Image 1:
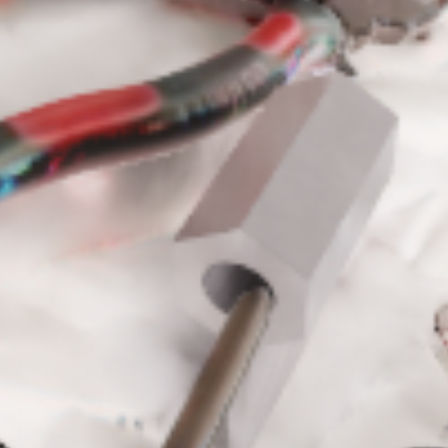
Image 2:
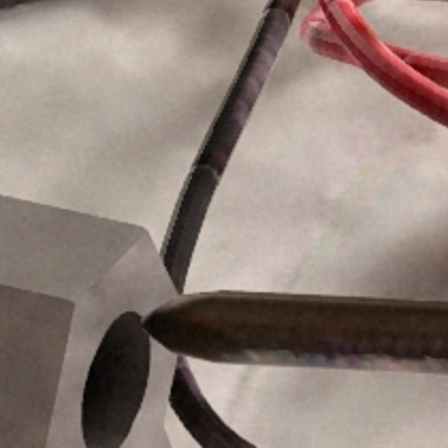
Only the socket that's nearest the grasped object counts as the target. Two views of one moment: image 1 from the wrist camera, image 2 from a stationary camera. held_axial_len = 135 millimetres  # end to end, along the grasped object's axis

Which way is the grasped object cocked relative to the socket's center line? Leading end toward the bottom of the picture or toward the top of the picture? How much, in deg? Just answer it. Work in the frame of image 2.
8° down
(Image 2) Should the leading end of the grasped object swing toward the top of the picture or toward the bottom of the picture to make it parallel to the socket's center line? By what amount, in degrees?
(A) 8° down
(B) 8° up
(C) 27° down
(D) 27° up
B
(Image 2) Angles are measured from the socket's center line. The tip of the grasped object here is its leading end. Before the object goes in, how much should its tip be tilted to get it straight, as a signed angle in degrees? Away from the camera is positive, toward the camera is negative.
-5°
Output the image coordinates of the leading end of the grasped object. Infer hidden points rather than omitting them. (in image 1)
[262, 291]
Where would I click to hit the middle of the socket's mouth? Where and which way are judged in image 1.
[238, 292]
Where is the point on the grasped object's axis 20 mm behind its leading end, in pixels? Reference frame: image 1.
[222, 369]
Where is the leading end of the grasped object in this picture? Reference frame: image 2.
[144, 322]
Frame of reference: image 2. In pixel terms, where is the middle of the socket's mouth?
[116, 385]
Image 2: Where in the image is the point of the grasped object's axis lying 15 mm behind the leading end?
[306, 333]
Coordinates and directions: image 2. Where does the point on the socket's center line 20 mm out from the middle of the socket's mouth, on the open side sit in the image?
[336, 436]
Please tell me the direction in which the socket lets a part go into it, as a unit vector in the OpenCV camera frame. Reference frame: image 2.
[-0.91, -0.17, 0.38]
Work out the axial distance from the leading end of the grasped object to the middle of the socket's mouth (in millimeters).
1.6
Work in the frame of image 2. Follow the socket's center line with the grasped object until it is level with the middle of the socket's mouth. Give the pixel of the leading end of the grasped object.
[127, 318]
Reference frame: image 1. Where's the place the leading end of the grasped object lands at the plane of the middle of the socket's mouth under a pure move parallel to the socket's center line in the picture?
[266, 285]
